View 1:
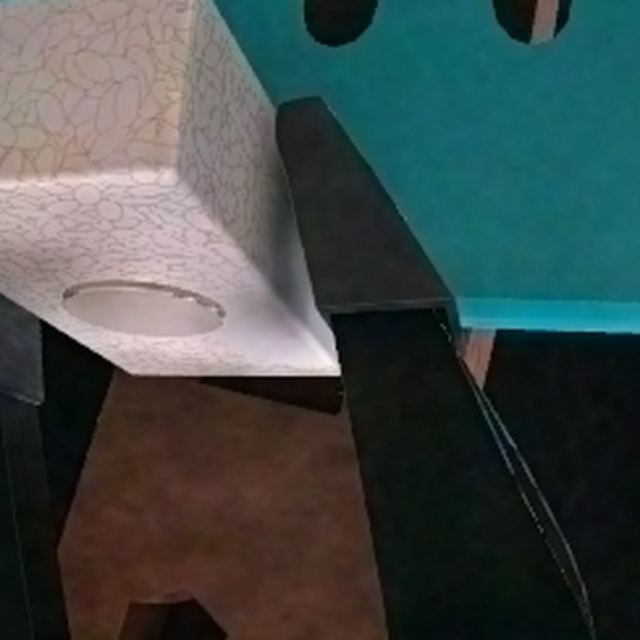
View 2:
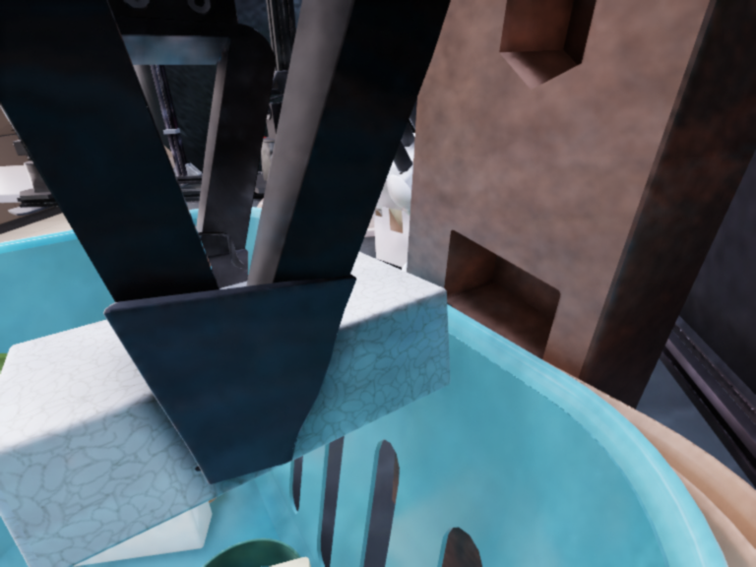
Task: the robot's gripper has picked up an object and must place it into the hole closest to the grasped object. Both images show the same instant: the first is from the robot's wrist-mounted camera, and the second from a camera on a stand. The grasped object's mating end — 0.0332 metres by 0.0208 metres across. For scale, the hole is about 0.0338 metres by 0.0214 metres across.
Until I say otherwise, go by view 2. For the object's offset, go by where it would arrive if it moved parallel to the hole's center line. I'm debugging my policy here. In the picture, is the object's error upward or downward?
Upward

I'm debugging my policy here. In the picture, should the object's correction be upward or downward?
Downward

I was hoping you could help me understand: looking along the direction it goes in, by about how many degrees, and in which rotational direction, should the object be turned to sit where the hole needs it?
12° clockwise

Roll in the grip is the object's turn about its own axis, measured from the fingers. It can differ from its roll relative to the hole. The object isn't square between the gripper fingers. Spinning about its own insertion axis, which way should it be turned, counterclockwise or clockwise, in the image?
counterclockwise

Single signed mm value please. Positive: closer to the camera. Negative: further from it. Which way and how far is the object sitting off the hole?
-1.6

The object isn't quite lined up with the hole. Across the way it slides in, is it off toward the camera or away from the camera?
away
